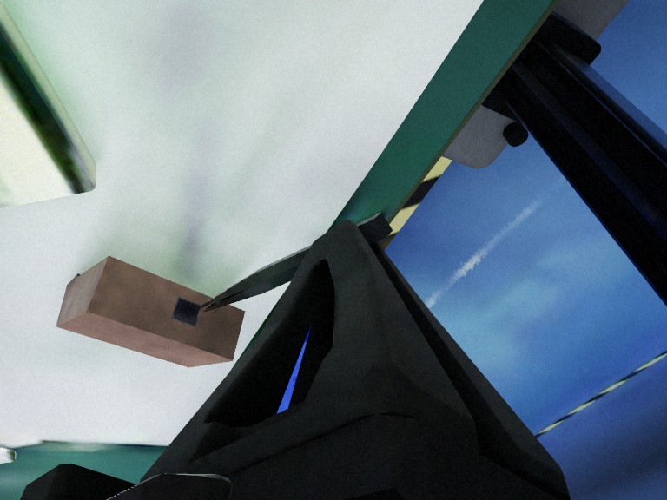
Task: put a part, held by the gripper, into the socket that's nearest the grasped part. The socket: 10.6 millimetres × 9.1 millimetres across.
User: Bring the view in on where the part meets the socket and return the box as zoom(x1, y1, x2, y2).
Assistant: zoom(140, 220, 300, 380)
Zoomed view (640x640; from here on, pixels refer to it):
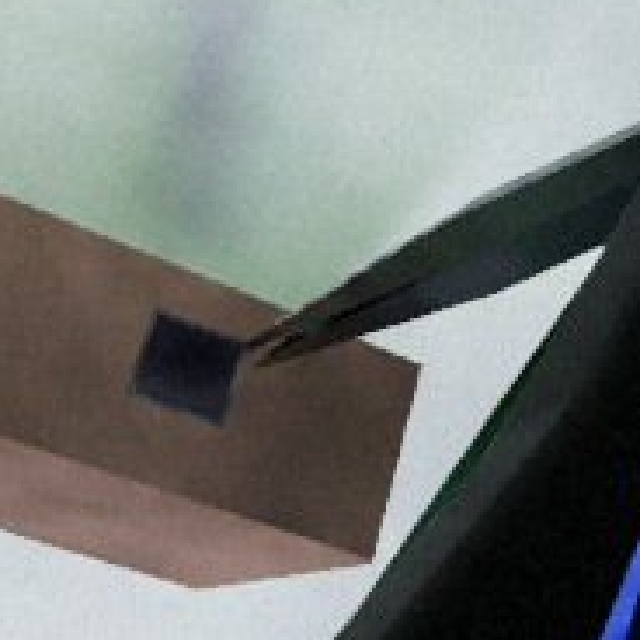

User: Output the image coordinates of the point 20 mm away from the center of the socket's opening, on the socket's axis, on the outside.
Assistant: (277, 339)

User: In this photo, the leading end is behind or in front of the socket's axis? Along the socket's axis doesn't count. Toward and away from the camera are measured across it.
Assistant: in front

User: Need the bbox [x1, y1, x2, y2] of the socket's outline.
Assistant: [132, 313, 242, 423]

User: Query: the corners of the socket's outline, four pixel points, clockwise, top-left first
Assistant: (157, 313), (242, 346), (219, 423), (132, 391)

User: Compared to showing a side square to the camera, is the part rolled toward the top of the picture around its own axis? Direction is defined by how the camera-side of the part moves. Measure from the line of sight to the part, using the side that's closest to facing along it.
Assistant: no

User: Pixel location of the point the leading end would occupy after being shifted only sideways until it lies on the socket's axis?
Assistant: (312, 328)

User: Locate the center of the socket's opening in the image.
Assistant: (188, 368)

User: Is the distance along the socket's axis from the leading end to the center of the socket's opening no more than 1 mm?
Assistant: no

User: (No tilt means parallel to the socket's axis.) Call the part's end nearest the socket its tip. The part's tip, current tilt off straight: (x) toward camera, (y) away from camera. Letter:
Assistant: x

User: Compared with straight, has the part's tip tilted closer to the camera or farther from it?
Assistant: Closer to the camera.

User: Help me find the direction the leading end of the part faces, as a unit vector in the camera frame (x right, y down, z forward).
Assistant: [-0.68, 0.31, 0.66]

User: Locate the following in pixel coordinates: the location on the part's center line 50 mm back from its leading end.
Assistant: (585, 199)

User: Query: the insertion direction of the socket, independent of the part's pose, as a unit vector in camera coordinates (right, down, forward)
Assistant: [-0.66, 0.24, 0.71]

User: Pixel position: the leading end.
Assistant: (268, 344)

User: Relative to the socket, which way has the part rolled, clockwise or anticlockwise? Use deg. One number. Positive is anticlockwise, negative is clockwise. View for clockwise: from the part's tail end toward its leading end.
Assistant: -37

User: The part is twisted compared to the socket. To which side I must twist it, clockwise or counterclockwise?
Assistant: Counterclockwise
